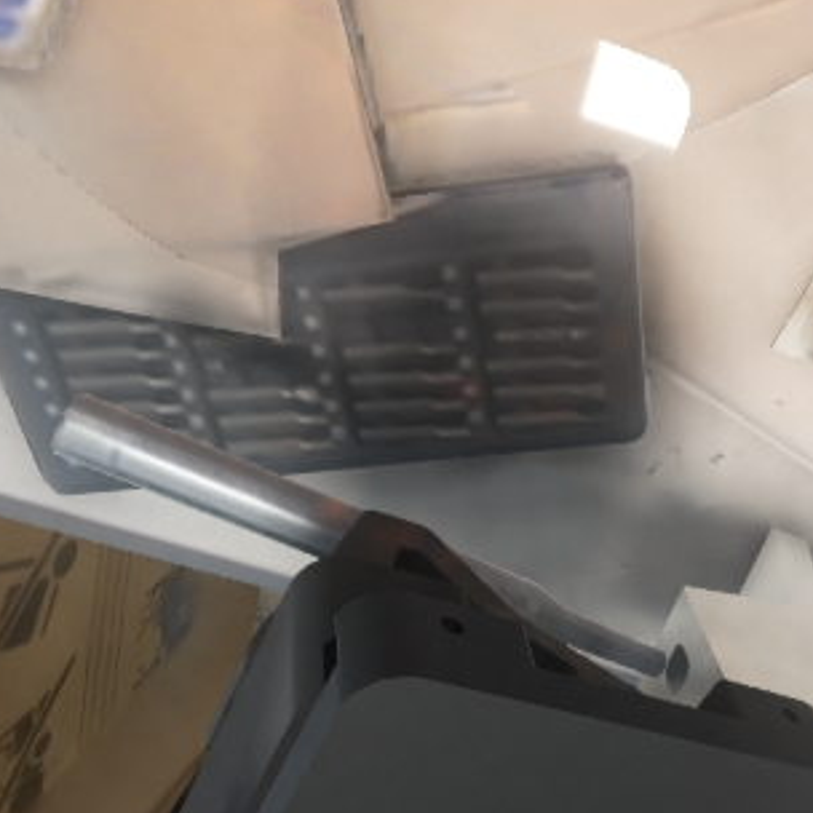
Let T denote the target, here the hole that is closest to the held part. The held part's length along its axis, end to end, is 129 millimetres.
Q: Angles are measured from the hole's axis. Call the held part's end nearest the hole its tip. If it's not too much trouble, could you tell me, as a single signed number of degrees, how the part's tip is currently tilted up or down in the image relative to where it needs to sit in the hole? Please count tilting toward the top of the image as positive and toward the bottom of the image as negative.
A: -12.8°
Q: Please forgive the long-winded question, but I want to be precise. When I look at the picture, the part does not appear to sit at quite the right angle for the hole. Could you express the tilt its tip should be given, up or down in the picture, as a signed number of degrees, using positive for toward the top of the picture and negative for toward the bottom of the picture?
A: +12.8°
